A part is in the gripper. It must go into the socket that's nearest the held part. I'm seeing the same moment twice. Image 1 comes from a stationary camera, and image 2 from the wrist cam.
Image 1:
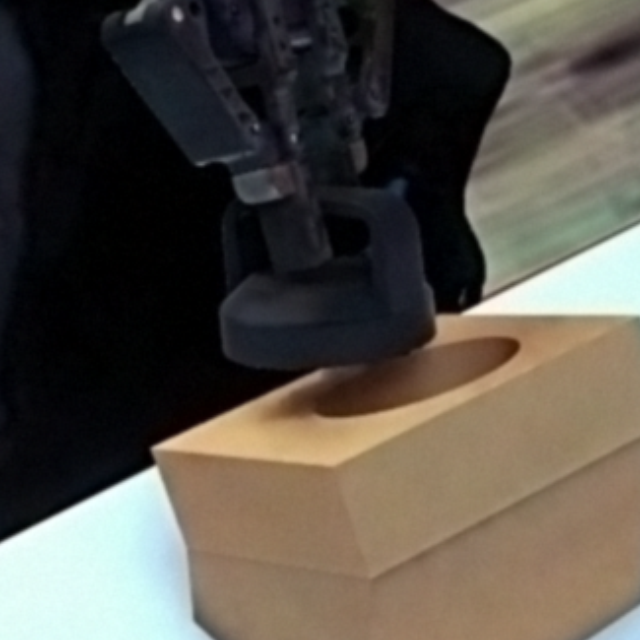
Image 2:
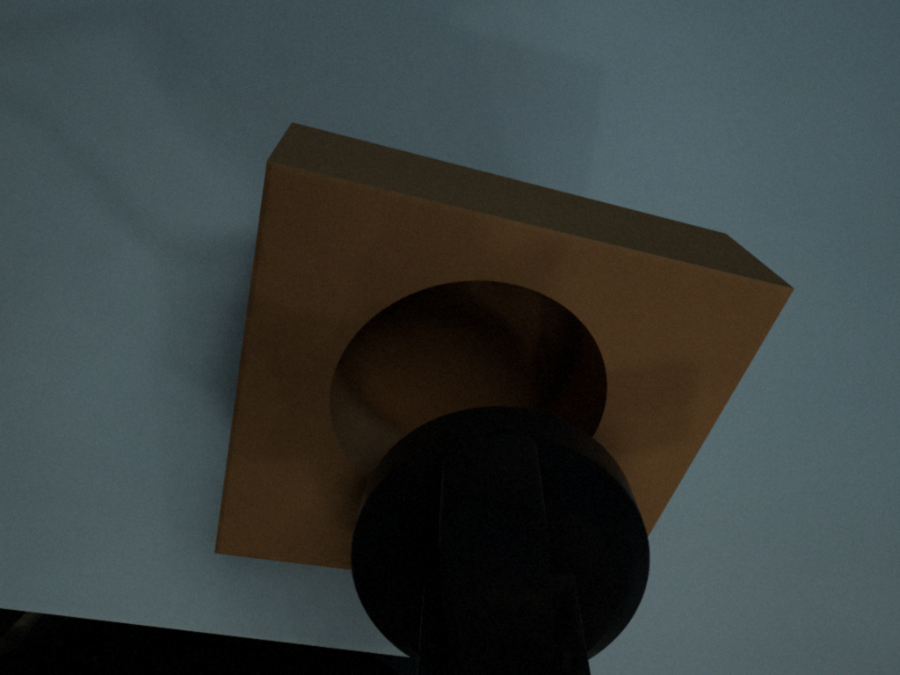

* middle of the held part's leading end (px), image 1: (330, 341)
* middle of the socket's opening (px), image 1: (416, 376)
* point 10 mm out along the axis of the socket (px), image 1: (407, 349)
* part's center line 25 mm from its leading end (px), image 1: (323, 272)
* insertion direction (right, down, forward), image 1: [0.28, 0.92, 0.27]
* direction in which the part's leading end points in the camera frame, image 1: [0.07, 0.95, 0.29]
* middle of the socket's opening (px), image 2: (470, 406)
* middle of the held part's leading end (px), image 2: (496, 530)
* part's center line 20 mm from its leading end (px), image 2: (499, 581)
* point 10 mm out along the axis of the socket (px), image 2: (474, 429)
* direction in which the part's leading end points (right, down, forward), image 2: [0.04, -0.33, 0.94]
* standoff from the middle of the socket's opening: 18.2 mm
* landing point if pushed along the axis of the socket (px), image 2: (488, 483)
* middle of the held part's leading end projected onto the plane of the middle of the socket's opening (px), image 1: (346, 388)
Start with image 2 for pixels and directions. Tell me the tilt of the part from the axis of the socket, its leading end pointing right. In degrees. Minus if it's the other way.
5
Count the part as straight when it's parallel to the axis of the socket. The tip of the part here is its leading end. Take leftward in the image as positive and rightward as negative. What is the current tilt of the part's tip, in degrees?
-5°
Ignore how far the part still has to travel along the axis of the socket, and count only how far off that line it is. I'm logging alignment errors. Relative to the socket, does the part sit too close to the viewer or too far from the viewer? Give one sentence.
It sits too far from the viewer.
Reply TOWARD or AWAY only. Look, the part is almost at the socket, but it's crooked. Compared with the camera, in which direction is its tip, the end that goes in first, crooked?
AWAY
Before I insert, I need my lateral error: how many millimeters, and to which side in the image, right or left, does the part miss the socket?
1.3 mm, right
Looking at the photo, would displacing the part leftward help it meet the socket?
Yes
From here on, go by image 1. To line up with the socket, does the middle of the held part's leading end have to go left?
no
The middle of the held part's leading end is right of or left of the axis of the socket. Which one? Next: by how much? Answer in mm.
24.8 mm left
